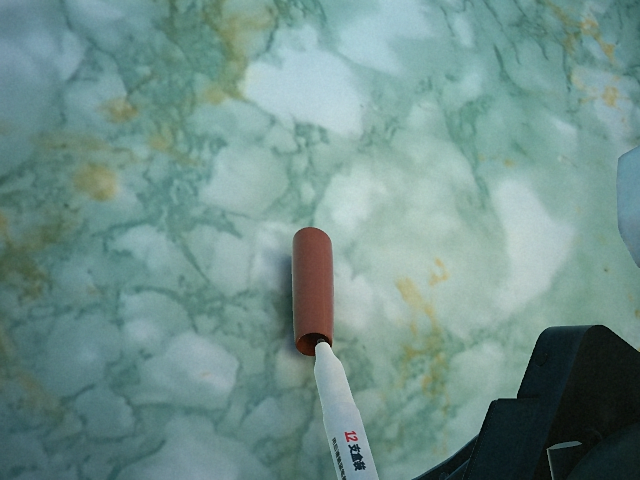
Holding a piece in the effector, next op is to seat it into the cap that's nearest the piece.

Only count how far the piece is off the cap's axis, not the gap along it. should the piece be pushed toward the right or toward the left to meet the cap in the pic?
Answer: toward the left

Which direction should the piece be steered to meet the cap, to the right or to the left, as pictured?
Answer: It should be steered to the left.

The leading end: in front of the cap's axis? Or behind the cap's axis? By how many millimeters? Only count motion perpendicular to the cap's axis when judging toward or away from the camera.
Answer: 4.6 mm in front

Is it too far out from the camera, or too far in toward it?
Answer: Too far in toward the camera, 4.6 mm.

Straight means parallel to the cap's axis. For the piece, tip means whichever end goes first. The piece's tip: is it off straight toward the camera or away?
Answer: Away, by 8°.

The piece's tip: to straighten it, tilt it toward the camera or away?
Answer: Toward, by 8°.
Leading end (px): (320, 339)
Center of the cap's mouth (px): (313, 344)
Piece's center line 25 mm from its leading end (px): (336, 397)
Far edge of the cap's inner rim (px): (314, 355)
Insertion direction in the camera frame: [-0.01, -0.70, 0.72]
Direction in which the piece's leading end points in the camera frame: [-0.17, -0.58, 0.79]
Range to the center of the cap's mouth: 58.1 cm
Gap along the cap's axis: 2.5 mm
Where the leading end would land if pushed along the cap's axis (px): (320, 333)
